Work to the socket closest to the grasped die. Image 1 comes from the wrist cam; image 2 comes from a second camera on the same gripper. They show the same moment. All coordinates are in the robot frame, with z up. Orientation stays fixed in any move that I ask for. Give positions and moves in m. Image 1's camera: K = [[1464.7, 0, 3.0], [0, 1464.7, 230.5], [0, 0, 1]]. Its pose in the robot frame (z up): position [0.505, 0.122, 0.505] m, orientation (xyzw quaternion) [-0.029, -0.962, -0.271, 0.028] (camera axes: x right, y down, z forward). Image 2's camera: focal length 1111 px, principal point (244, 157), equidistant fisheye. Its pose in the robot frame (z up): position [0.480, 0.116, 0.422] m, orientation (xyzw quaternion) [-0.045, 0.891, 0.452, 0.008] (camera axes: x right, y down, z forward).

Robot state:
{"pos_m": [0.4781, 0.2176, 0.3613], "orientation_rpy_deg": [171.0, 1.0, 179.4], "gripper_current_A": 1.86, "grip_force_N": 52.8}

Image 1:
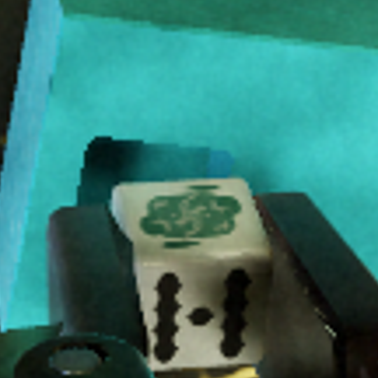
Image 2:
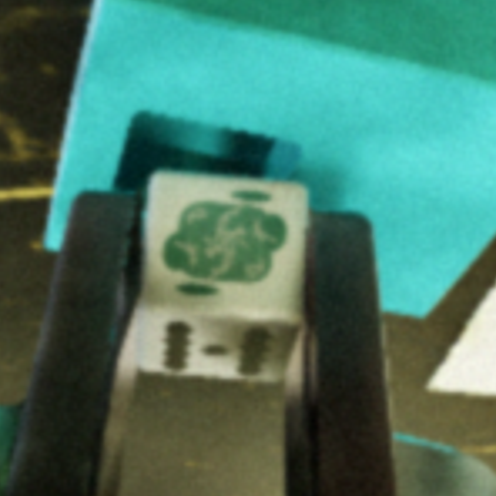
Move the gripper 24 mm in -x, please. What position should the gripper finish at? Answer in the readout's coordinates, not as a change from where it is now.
[0.4541, 0.2176, 0.3613]

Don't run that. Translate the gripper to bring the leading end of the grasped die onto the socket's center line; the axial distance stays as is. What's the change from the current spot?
[0.0028, -0.0018, 0.0000]
